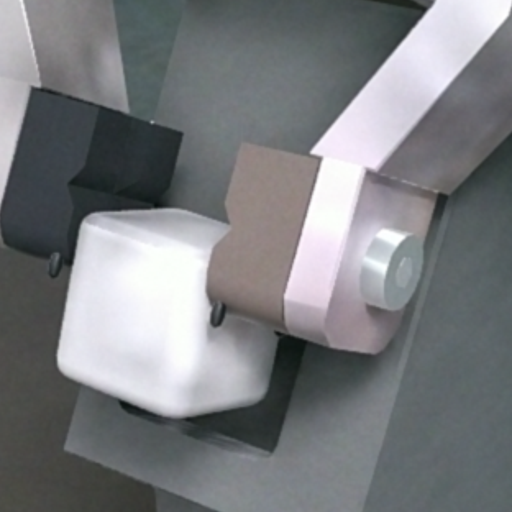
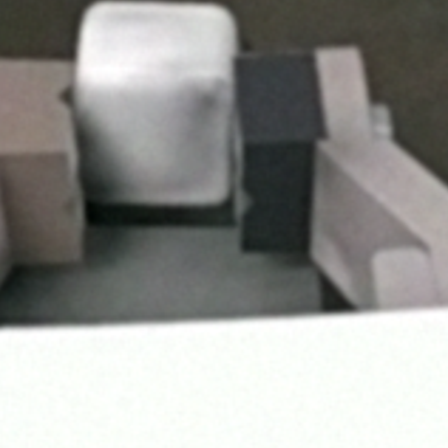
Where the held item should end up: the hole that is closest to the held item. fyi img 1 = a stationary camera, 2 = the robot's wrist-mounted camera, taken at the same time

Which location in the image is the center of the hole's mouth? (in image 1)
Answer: (216, 338)
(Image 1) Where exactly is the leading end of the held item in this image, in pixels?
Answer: (225, 304)
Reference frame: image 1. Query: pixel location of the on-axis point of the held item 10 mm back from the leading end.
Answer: (170, 310)
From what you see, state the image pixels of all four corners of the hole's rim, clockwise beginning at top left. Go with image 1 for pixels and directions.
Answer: (165, 216), (329, 264), (270, 467), (112, 407)
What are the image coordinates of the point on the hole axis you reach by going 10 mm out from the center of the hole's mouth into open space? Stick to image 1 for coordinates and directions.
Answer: (166, 330)
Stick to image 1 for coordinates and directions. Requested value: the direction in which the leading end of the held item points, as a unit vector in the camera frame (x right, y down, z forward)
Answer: [0.64, -0.12, 0.76]
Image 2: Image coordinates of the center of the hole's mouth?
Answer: (168, 159)
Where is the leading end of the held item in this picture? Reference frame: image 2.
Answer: (154, 165)
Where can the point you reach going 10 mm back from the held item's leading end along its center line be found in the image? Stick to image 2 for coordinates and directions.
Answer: (156, 97)
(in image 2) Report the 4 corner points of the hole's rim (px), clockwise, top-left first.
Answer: (78, 95), (256, 99), (267, 228), (72, 225)
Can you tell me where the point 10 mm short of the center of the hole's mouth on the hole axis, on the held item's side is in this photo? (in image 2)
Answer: (171, 101)
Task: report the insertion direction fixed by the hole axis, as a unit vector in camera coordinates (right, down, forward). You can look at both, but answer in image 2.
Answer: [-0.05, 0.78, 0.62]
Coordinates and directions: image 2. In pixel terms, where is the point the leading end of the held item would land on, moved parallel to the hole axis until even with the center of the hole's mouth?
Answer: (153, 183)
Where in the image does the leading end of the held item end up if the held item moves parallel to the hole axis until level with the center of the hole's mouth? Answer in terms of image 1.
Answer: (240, 306)
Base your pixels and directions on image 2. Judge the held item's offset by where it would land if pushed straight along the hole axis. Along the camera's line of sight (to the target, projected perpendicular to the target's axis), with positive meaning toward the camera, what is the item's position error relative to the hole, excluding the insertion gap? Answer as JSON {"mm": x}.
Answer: {"mm": 4.4}
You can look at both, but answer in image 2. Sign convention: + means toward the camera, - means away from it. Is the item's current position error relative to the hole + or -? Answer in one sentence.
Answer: The error is +.
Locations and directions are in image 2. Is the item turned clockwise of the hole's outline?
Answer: Yes.
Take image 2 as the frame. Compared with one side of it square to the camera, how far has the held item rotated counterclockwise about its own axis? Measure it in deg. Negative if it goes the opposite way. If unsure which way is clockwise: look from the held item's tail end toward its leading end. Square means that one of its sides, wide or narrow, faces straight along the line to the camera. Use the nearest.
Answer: 0
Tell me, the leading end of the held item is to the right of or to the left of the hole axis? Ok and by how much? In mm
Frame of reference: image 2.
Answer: 1.8 mm left
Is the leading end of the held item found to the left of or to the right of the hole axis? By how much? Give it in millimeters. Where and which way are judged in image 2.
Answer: 1.8 mm left
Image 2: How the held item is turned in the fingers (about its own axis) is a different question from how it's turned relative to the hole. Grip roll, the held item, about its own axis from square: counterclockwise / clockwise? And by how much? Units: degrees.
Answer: 1 deg clockwise
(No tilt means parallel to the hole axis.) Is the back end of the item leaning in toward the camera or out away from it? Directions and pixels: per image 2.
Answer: away
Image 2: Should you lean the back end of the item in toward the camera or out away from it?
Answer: toward
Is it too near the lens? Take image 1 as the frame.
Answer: Yes
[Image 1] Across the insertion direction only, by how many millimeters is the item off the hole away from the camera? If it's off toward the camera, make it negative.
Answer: -2.5 mm
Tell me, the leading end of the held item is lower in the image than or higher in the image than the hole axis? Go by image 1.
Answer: higher
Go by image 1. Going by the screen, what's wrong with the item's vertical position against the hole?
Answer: It's high
